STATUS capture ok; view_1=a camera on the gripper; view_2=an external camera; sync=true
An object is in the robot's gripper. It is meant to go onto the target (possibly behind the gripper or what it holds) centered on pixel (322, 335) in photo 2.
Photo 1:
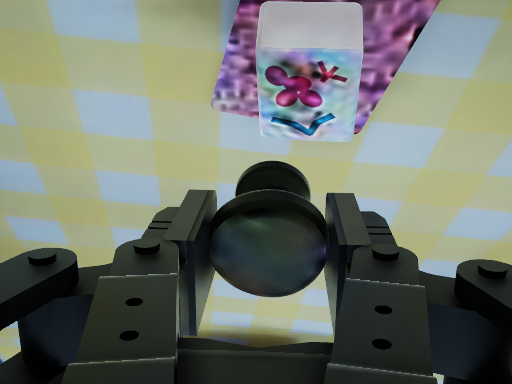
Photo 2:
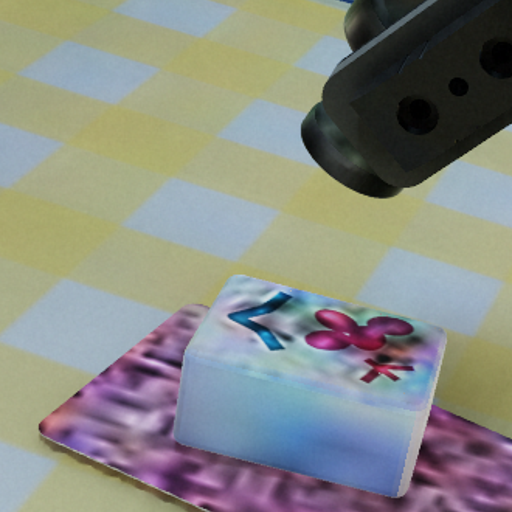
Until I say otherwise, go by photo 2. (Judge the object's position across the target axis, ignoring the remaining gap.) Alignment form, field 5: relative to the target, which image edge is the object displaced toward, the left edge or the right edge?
Left edge
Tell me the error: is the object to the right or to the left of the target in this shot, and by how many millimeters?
To the left, 1.1 millimeters
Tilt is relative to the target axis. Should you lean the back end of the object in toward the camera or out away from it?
away
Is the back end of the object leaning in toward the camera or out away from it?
toward
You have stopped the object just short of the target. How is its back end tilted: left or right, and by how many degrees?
Right, 23°
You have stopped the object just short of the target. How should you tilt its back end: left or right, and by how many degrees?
Left, 23°
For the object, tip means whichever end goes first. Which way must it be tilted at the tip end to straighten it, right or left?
right
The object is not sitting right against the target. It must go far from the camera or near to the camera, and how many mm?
Near to the camera, by 8.5 mm.
